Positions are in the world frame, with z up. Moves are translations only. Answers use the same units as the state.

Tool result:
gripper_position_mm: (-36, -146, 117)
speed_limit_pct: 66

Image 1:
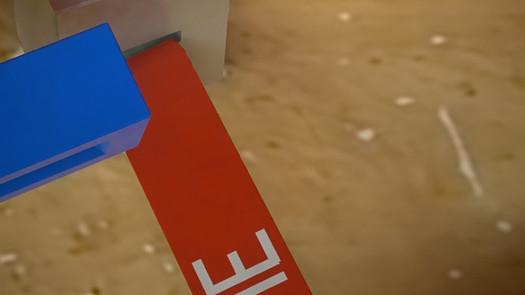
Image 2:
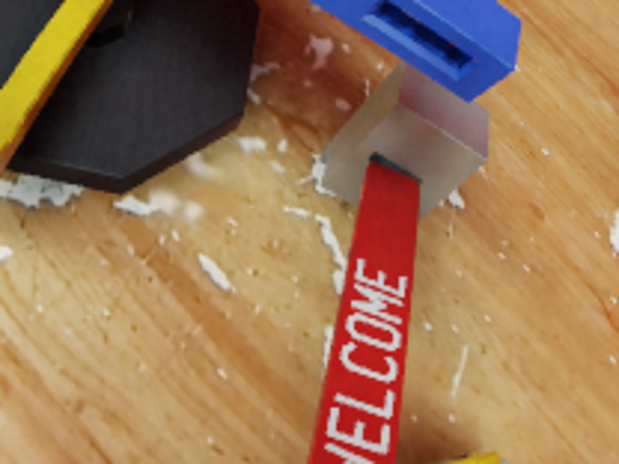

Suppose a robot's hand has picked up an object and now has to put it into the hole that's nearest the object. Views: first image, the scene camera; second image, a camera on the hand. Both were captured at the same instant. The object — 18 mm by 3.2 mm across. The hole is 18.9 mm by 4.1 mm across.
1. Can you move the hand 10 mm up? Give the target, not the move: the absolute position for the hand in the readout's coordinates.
(-36, -146, 127)
